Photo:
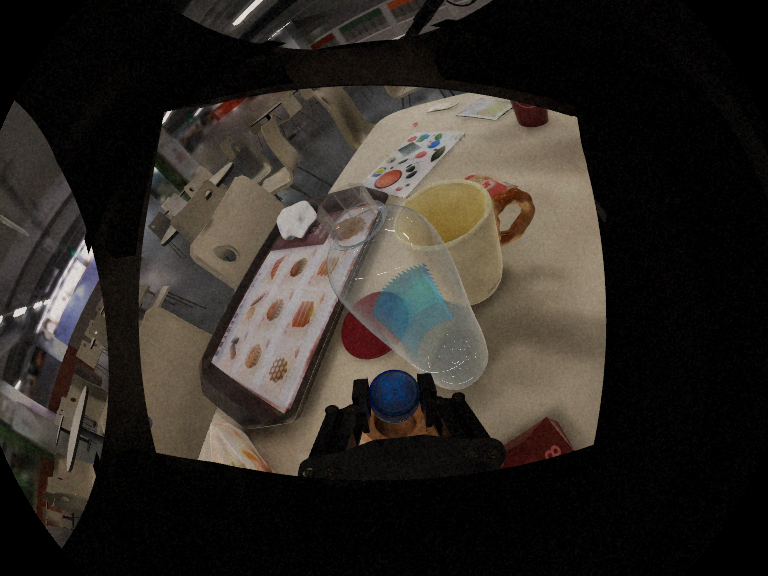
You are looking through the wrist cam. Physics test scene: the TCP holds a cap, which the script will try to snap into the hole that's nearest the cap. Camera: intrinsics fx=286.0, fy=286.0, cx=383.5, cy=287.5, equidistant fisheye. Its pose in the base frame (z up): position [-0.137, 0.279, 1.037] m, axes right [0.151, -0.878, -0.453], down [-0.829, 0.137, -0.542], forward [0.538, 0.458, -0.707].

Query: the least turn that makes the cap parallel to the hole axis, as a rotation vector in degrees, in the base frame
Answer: [-1, 7, 3]
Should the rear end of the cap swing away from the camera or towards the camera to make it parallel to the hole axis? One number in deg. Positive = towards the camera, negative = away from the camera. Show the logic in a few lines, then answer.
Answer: If it were straight, the cap would be seen about 27° from end-on
It's seen about 20° from end-on
Its rear end leans 27 - 20 = 7° towards the camera, so its leading end points away from the camera
Answer: -7
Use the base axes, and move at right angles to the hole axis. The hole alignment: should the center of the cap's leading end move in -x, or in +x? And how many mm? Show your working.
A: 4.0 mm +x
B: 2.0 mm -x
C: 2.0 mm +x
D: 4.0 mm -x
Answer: Move right ≈ 0.2 mm, along [0.17, -0.89, -0.42]
Move away from the camera ≈ 2.1 mm, along [0.95, 0.27, -0.19]
x: 0.2 × 0.17 + 2.1 × 0.95 = 2.0 mm
Answer: C
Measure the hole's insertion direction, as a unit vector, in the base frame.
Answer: [-0.28, 0.36, -0.89]
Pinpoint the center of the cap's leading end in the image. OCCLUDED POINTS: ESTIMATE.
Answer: (394, 400)
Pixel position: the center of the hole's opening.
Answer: (395, 418)
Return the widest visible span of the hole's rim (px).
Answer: 43
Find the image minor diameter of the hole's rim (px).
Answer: 38
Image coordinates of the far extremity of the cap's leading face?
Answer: (393, 379)
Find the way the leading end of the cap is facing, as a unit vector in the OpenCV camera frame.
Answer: [0.05, 0.68, 0.74]
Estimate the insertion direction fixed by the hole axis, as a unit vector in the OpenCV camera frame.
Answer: [0.04, 0.76, 0.65]
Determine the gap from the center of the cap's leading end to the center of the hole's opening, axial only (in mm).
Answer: 34.8
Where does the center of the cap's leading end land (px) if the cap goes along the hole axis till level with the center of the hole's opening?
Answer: (395, 421)
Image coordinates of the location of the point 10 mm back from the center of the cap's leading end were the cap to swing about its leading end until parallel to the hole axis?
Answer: (394, 393)
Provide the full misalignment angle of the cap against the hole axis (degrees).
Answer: 7
